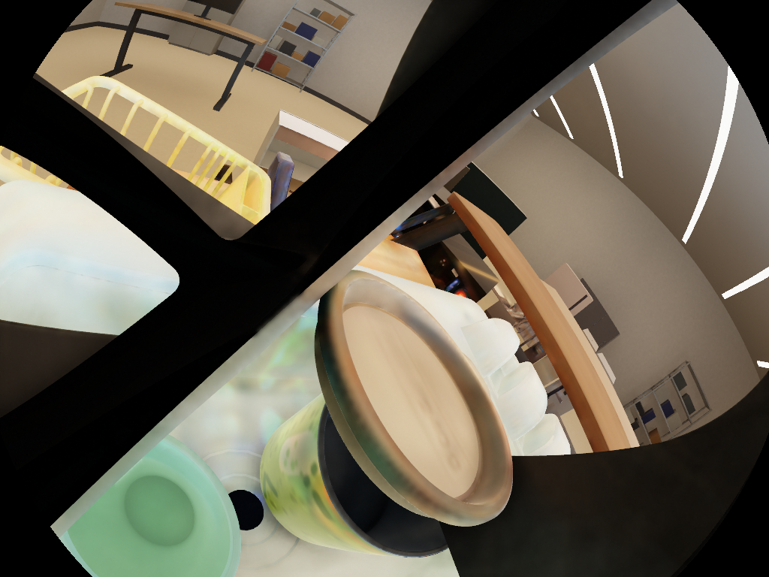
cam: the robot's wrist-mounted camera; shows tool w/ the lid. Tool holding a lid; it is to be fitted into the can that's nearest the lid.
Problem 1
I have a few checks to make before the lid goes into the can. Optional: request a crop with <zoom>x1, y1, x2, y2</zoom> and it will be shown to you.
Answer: <zoom>150, 117, 610, 577</zoom>
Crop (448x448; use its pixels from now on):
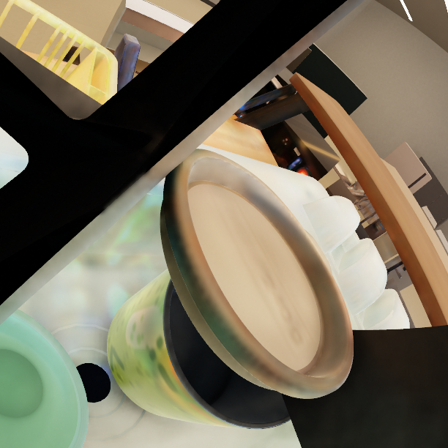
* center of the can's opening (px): (262, 325)
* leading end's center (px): (257, 272)
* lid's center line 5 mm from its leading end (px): (273, 261)
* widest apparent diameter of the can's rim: 189 px
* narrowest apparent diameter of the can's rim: 146 px
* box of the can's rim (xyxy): [169, 239, 324, 422]
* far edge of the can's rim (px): (310, 296)
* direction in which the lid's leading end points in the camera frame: [-0.72, 0.63, 0.31]
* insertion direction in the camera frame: [-0.59, 0.61, 0.53]
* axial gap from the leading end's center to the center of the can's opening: 15.0 mm
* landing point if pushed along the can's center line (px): (222, 291)

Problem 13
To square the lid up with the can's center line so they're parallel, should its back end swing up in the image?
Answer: no

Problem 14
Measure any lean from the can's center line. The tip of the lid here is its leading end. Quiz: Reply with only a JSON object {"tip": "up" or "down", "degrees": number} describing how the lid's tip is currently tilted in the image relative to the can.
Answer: {"tip": "down", "degrees": 4}

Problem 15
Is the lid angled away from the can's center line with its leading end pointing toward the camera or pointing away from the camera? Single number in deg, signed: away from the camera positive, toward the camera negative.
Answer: -14

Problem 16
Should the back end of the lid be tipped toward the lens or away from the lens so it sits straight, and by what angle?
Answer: Toward the lens, 14°

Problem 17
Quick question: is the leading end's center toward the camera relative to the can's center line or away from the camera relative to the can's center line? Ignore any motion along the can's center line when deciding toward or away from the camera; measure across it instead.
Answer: toward

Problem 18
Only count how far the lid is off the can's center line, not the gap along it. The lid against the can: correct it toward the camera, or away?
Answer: away
